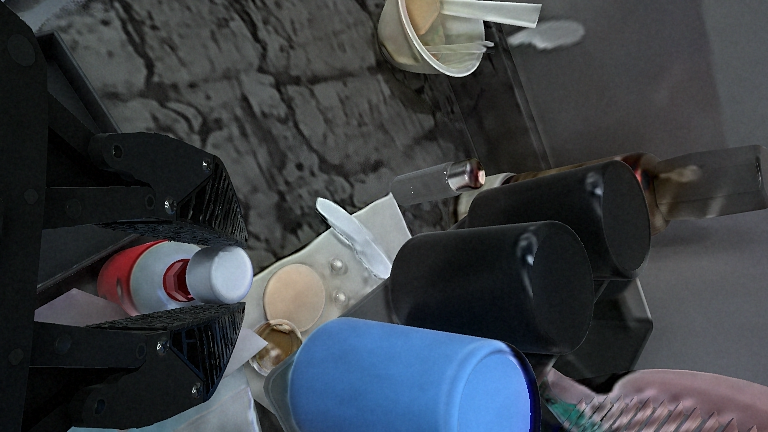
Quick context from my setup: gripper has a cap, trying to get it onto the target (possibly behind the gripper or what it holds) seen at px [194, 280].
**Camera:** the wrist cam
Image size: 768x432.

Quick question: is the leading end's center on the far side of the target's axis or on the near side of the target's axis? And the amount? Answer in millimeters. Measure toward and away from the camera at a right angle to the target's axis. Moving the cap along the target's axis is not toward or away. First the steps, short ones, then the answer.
Leading end at [207, 275], target at [194, 280]
Gap along the axis ≈ 15.8 mm
Pushed straight on, it lands at [194, 275]
Its miss has a component of 0.0 px to the far side
Scale that way ≈ 2.38 px/mm
Offset = 0.0 / 2.38 = 0.0 mm
Answer: 0.0 mm
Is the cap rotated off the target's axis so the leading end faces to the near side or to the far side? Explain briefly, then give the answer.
Leading end at [207, 275]
10 mm back along its center line: [225, 274]
If it were straight, that would be at [216, 274]
The difference has a component of 10.1 px to the far side
At about 2.52 px/mm, that's 10.1 / 2.52 = 4.0 mm
Its rear end leans asin(4.0 / 10) = 24° that way, so its leading end points to the near side
Answer: near side
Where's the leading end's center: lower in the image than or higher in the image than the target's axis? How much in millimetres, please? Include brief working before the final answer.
Leading end at [207, 275], target at [194, 280]
Gap along the axis ≈ 15.8 mm
Pushed straight on, it lands at [194, 275]
Its miss has a component of 4.0 px toward the top of the picture
Scale that way ≈ 2.33 px/mm
Offset = 4.0 / 2.33 = 1.7 mm
Answer: higher, 1.7 mm
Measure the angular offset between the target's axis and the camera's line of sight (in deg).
18 degrees
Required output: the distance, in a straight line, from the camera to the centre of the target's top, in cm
21.8 cm
